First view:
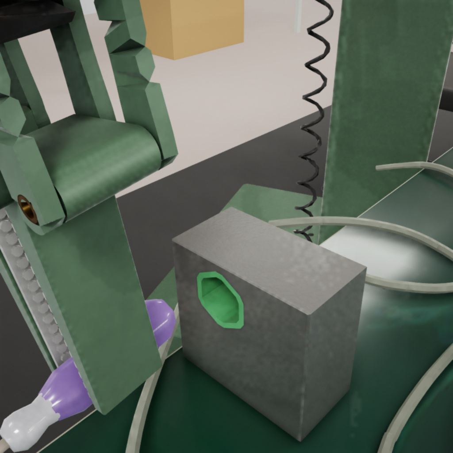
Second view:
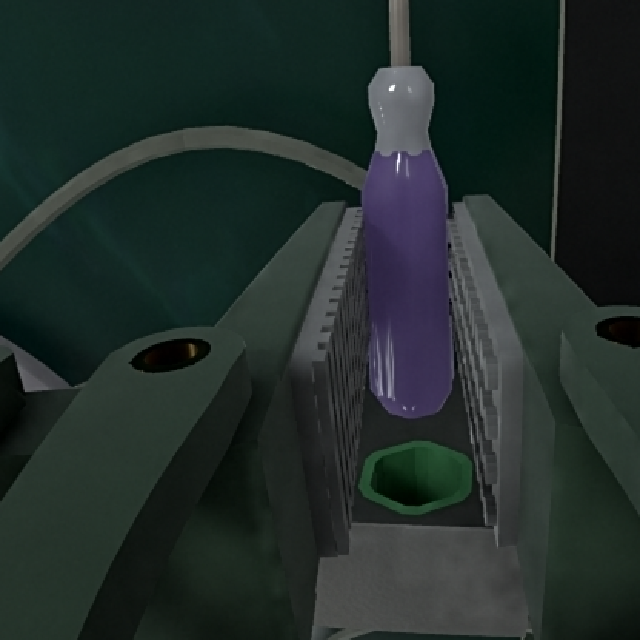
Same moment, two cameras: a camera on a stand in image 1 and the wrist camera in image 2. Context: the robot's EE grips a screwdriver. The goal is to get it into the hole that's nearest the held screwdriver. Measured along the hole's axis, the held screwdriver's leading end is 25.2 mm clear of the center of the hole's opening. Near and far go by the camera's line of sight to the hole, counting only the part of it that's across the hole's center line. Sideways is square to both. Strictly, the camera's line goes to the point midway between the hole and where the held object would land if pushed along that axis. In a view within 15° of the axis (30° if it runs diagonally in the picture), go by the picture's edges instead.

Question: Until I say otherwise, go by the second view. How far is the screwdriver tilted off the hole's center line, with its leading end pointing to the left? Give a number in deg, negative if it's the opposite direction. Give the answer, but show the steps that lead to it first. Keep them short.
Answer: Leading end at (414, 406)
50 mm back along its center line: (402, 137)
If it were straight, that would be at (406, 142)
The difference has a component of 4.0 px to the left
At about 6.11 px/mm, that's 4.0 / 6.11 = 0.7 mm
Its back end leans asin(0.7 / 50) = 1° that way, so its leading end points to the right
So: -1
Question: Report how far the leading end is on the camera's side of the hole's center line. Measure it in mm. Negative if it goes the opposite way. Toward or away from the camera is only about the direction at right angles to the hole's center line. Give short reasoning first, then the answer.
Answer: The second view: leading end at (414, 406), hole at (416, 475)
The first view: leading end at (165, 310), hole at (219, 300)
Let g be the gap along the axis, d the offset away from the second view's camera, and s the offset to the right in the second view
s ≈ 0.0 mm
In the second view it looks 13.1 mm out along the axis: 0.78 g + 0.63 d = 13.1
In the first view it looks -7.8 mm across the axis (down is positive): 0.74 d - 0.67 s = -7.8
Solving: g = 25.3 mm, d = -10.5 mm
So: 10.5
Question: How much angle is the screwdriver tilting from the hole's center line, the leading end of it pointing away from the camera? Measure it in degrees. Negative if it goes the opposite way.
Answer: -8
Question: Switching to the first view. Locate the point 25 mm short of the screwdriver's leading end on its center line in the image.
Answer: (109, 357)
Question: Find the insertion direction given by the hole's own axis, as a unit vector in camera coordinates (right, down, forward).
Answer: [0.69, -0.40, 0.61]
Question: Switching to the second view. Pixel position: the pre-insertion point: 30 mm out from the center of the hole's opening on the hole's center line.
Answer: (412, 357)
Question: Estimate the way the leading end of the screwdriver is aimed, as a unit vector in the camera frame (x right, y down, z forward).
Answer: [0.02, 0.90, 0.43]
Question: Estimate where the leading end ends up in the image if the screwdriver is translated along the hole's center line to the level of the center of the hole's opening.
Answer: (417, 506)
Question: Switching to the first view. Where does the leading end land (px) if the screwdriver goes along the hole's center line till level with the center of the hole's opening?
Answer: (216, 277)
